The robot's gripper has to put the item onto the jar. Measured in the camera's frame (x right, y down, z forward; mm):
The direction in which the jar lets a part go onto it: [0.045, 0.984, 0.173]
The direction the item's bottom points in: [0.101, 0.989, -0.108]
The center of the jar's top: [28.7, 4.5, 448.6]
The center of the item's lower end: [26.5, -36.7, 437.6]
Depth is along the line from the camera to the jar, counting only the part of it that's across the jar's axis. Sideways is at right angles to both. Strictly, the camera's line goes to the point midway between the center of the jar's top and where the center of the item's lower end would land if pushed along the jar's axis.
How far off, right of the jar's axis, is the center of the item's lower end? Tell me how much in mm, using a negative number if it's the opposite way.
-0.1
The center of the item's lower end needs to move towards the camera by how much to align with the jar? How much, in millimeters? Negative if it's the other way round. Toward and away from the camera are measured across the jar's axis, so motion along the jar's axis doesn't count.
-3.7
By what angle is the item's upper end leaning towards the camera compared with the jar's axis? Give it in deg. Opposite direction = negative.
-16
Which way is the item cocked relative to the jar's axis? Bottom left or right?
Right
